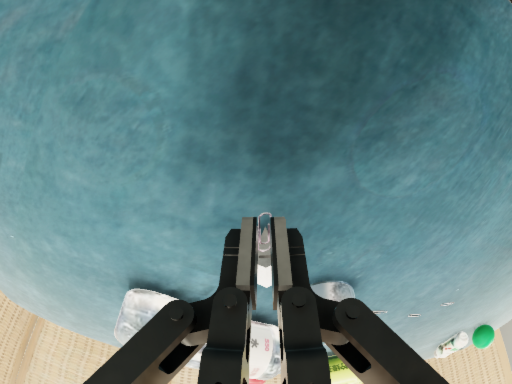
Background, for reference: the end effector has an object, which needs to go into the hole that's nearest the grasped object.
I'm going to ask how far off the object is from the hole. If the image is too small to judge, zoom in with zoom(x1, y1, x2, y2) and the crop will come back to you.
zoom(200, 200, 300, 300)
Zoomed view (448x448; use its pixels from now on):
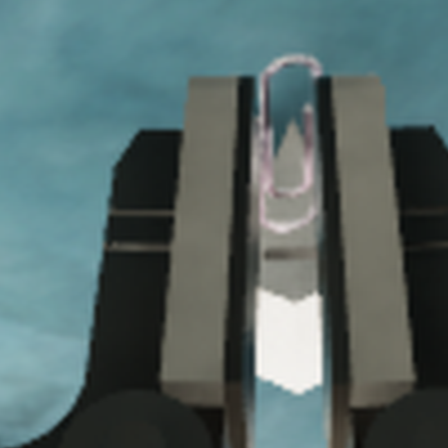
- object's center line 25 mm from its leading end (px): (286, 84)
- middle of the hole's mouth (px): (294, 254)

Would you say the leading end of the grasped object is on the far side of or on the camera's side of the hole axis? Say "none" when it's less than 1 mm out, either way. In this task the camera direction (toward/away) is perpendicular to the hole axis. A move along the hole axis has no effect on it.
camera's side

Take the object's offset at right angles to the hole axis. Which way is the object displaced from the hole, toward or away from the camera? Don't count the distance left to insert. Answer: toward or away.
toward
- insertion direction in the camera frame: [0.05, 0.76, 0.65]

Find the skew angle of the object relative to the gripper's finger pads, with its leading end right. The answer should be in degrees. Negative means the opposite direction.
0

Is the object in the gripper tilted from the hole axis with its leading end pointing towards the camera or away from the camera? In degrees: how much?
0°
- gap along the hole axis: 14.8 mm
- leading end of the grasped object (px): (289, 228)
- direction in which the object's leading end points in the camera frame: [0.04, 0.76, 0.65]

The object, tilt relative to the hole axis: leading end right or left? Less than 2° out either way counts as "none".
none

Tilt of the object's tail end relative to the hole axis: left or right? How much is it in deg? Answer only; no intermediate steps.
right, 1°

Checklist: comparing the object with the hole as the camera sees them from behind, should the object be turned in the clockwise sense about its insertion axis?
Yes

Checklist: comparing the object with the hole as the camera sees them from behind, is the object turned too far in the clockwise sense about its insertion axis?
No

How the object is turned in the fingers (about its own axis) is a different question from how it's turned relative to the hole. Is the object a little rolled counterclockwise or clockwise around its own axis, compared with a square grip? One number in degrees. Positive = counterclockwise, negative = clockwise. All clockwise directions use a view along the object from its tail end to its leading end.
+12
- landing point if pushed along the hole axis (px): (292, 296)
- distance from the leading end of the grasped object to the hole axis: 6.8 mm
